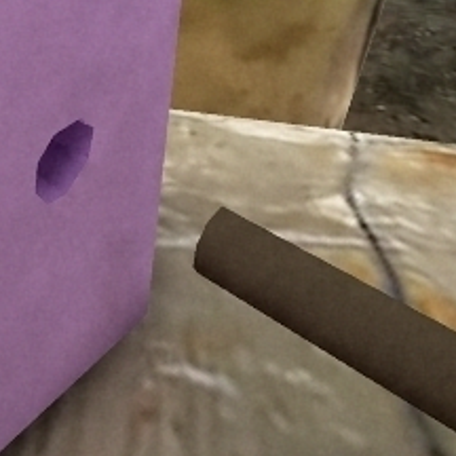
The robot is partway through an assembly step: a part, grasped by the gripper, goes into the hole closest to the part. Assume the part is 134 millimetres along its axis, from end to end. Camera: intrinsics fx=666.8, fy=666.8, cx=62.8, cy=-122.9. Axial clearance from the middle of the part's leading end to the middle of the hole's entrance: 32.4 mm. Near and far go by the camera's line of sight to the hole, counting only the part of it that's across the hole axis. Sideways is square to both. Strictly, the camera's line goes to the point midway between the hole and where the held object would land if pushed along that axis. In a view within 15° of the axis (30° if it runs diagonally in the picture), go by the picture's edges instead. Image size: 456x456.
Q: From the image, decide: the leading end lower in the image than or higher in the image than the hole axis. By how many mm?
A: Higher, 0.3 mm

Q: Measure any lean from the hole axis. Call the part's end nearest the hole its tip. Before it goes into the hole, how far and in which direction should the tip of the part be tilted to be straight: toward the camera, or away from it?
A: 3° away from the camera
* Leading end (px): [210, 238]
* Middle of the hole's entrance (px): [65, 159]
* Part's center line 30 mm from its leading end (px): [403, 349]
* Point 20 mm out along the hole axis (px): [149, 206]
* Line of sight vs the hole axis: 57°
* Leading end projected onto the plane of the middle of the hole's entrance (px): [66, 158]
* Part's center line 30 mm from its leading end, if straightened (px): [403, 344]
